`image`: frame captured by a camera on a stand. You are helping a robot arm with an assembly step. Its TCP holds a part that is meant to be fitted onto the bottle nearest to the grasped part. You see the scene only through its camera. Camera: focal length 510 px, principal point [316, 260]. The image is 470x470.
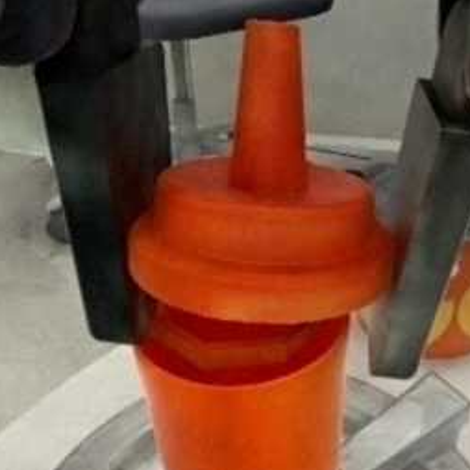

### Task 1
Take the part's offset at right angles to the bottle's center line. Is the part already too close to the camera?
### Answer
Yes
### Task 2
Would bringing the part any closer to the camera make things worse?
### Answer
Yes
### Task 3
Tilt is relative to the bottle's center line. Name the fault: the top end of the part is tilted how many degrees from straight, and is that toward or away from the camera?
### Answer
12 degrees away from the camera
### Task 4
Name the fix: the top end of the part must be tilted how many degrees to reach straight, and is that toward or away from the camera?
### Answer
12 degrees toward the camera
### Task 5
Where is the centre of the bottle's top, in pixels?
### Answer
[240, 286]
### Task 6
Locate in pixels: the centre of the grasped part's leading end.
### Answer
[263, 263]
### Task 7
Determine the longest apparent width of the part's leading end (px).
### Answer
260 px
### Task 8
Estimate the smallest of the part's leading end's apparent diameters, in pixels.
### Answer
101 px
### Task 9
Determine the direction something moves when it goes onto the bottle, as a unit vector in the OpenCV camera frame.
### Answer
[-0.04, 0.82, 0.57]
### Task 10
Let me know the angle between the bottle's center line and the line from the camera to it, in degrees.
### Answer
53°
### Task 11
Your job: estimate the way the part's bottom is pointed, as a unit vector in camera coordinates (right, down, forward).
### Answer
[-0.11, 0.92, 0.36]
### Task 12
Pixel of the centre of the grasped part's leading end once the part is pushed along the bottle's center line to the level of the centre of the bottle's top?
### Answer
[265, 311]
